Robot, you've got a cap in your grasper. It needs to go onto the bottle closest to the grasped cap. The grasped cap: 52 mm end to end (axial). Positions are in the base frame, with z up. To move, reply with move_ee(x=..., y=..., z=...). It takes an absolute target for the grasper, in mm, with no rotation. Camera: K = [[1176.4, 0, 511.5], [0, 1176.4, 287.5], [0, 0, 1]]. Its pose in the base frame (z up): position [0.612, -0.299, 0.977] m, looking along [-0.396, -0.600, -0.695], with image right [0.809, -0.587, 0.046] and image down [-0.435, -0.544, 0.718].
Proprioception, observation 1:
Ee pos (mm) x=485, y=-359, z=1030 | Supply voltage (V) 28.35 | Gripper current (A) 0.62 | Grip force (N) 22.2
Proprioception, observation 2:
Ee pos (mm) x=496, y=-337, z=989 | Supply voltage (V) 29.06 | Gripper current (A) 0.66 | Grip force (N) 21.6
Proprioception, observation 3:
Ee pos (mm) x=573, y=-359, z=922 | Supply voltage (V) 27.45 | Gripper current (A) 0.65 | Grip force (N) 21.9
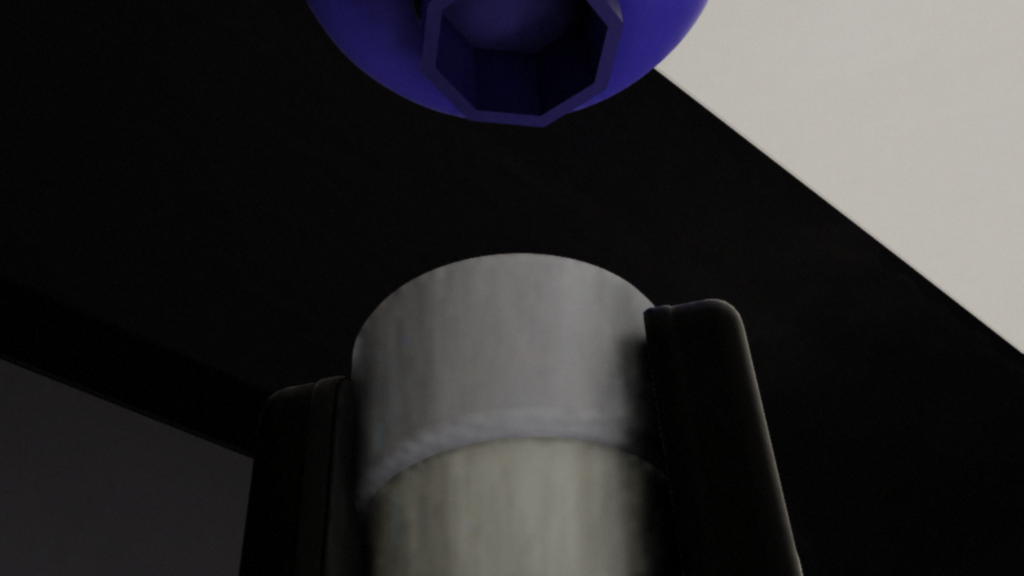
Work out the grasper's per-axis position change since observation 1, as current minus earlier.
x=88, y=0, z=-108
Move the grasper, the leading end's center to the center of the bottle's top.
move_ee(x=579, y=-355, z=888)
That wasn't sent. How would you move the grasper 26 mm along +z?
move_ee(x=573, y=-359, z=948)
